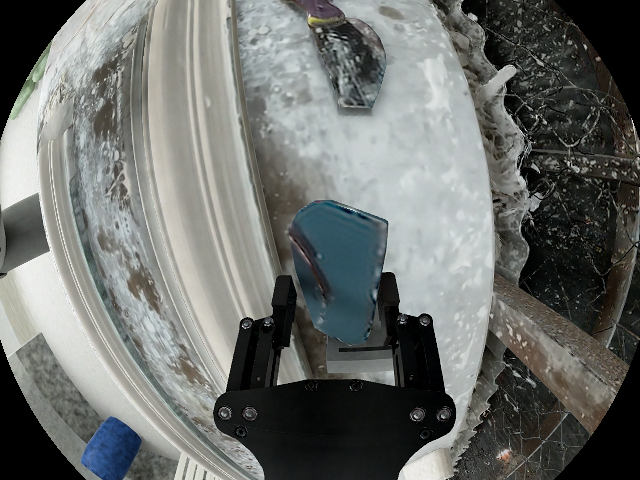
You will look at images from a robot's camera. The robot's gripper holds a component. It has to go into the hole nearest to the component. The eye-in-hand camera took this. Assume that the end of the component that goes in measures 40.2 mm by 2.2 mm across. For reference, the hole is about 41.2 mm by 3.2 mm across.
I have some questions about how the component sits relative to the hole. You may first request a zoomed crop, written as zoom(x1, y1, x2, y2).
zoom(250, 190, 470, 410)
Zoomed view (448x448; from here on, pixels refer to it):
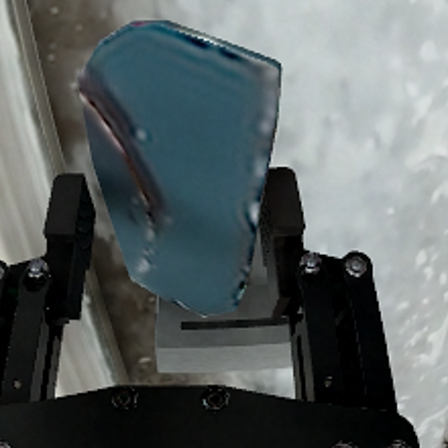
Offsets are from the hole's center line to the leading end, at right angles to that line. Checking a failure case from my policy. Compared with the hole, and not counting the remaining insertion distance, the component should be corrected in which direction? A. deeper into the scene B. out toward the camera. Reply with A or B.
B
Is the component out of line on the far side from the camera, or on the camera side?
On the far side from the camera, 3.6 mm.
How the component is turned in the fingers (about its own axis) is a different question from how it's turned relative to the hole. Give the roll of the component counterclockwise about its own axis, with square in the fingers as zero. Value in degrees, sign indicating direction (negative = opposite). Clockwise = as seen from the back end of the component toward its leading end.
-29
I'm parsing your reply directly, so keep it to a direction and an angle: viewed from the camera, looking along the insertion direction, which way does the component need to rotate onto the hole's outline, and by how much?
counterclockwise 29°
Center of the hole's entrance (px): [240, 323]
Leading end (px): [177, 303]
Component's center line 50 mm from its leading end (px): [178, 226]
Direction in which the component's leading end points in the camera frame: [0.06, 0.75, 0.66]
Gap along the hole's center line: 1.4 mm
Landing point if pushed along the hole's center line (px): [177, 305]
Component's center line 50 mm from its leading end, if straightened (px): [178, 228]
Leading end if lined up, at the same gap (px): [241, 322]
